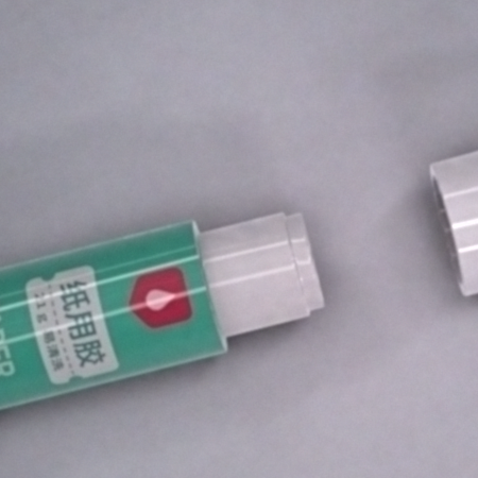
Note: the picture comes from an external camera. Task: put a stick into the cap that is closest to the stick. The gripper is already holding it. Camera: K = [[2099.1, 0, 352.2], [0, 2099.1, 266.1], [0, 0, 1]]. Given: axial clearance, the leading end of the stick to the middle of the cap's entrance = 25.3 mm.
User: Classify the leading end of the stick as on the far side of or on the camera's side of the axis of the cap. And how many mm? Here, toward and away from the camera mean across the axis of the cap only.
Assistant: Unclear from this view: somewhere between 9.0 mm to the camera's side and 5.0 mm to the far side. A closer look or another angle would help.
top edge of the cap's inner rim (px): (432, 174)
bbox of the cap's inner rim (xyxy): [432, 175, 462, 285]
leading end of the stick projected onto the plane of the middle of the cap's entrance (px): (447, 224)
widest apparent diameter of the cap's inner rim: 113 px
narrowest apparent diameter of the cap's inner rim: 7 px

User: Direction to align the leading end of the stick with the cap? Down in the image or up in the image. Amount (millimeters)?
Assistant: 0.9 mm down

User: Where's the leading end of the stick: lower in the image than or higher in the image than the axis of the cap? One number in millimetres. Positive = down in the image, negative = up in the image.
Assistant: -0.9
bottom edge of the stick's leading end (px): (324, 306)
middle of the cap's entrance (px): (447, 230)
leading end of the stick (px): (312, 259)

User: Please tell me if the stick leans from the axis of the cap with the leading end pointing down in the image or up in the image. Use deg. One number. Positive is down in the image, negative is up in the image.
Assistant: 0

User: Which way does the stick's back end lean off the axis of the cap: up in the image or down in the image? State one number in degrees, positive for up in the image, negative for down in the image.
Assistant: 0
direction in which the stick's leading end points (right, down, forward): [0.97, -0.25, 0.00]
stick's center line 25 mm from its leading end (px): (179, 293)

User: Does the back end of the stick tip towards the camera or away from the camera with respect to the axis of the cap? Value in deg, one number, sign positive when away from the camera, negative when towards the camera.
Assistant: 1
